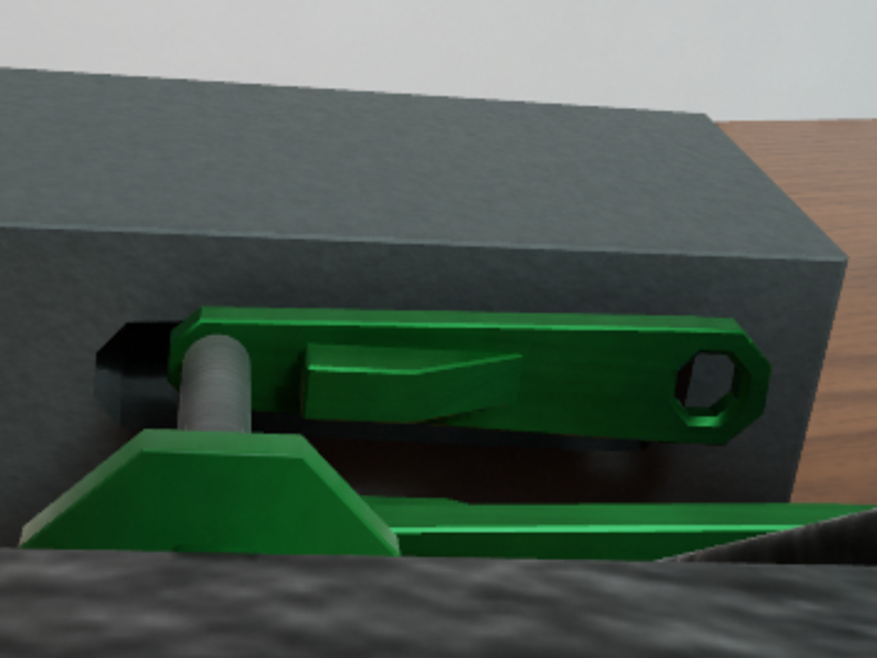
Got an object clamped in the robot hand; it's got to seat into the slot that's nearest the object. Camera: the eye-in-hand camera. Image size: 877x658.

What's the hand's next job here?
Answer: Swing the object's rear end 7° further from the camera, pivoting on its leading end. Shift the object 8 mm to the left and 5 mm further from the camera. Then guide it straight in.
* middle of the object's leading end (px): (474, 362)
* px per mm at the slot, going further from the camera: 7.2
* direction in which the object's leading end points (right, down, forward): [-0.15, -0.22, 0.96]
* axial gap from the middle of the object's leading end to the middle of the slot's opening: 9 mm
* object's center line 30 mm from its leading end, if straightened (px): (540, 530)
